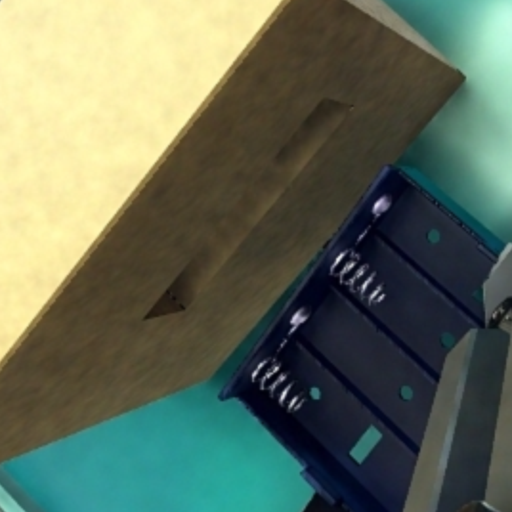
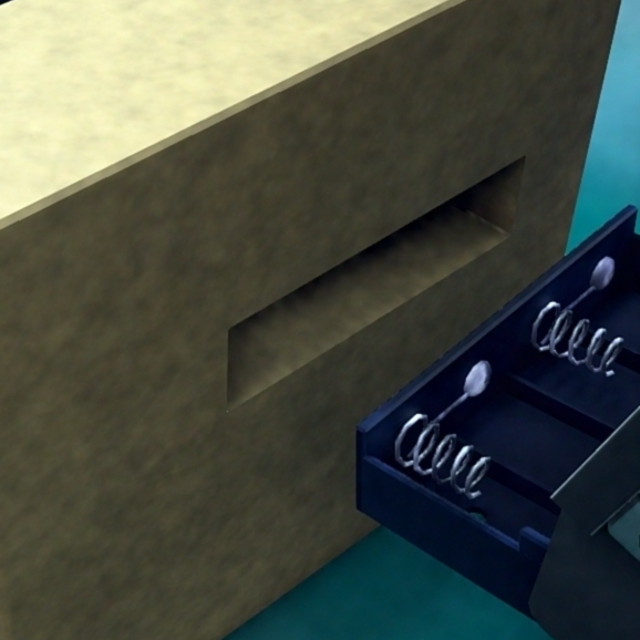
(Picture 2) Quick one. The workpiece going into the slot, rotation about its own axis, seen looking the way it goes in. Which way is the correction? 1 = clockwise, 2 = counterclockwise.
1

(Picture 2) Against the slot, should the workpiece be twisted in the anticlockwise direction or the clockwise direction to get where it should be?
clockwise

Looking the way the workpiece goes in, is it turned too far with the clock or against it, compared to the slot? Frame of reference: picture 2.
Against it

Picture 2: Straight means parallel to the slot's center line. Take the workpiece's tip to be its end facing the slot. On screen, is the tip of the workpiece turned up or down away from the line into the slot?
down

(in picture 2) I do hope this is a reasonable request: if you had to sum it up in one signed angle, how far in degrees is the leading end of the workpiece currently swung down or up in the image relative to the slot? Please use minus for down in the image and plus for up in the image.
-6°

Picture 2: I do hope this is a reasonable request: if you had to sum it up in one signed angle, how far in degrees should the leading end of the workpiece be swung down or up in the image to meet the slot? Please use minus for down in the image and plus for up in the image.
+6°
